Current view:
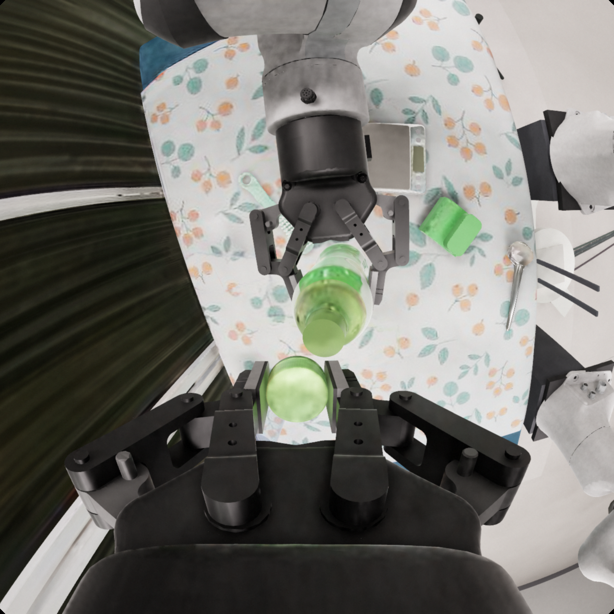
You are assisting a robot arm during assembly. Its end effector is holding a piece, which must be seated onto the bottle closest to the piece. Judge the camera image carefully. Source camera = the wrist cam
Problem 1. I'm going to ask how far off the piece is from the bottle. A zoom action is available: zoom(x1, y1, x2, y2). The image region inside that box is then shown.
zoom(210, 280, 360, 430)
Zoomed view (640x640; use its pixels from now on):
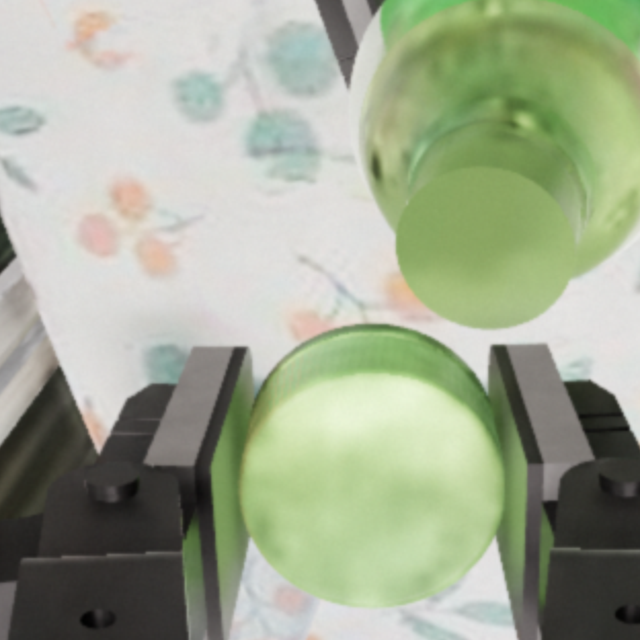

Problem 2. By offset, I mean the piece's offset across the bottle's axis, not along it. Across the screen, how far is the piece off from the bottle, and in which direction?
6.3 mm to the left

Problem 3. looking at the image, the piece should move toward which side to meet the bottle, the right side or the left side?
the right side

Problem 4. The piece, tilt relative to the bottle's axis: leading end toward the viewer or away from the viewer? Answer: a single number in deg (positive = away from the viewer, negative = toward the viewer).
15.4

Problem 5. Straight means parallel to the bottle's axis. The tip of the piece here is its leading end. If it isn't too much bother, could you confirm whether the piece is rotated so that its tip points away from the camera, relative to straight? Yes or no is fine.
Yes

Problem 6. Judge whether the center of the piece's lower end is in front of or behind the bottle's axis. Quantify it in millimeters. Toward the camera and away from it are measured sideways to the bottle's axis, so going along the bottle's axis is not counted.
13.6 mm behind

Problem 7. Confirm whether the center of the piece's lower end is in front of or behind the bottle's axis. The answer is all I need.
behind

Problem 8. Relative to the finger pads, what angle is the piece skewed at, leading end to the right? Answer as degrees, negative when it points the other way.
-0.2

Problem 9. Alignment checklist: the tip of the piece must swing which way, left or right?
right

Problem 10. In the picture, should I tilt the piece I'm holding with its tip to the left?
No
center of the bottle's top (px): [484, 250]
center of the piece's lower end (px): [372, 440]
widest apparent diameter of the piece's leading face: 248 px
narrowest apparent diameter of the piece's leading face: 226 px
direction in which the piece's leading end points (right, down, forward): [-0.03, -0.13, 0.99]
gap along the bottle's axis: 31.6 mm
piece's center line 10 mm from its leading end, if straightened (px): [355, 488]
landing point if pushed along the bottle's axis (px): [416, 317]
